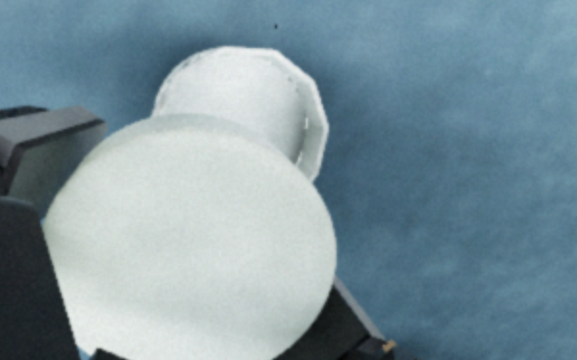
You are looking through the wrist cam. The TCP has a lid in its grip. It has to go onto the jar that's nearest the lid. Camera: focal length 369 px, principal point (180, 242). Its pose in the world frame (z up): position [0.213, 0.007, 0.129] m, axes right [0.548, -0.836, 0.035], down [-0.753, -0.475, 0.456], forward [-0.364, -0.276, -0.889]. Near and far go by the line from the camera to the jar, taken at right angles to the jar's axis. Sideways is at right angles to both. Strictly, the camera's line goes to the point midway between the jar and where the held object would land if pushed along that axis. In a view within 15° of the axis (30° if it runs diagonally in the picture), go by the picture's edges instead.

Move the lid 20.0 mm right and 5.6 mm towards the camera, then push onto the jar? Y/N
Yes. It's already straight, so go ahead.
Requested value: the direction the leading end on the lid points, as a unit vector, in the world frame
[0.02, 0.00, -1.00]
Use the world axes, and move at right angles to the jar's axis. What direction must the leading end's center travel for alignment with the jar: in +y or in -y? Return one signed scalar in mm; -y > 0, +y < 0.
7.1
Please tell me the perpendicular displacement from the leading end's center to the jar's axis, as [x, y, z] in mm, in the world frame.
[19.5, -7.1, 0.0]
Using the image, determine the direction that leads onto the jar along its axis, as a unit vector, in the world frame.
[0.00, 0.00, -1.00]
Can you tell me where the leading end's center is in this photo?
(185, 240)
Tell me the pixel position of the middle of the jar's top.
(237, 147)
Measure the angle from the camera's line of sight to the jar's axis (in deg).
16°
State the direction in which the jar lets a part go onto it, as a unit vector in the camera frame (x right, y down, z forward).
[-0.03, -0.46, 0.89]
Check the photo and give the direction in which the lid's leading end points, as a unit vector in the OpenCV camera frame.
[-0.02, -0.47, 0.88]
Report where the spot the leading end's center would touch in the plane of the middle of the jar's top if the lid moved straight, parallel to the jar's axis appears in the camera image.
(179, 189)
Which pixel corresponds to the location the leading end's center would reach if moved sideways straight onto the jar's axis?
(266, 185)
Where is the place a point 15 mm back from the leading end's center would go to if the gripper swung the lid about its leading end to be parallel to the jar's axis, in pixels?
(188, 277)
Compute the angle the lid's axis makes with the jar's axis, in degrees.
1°
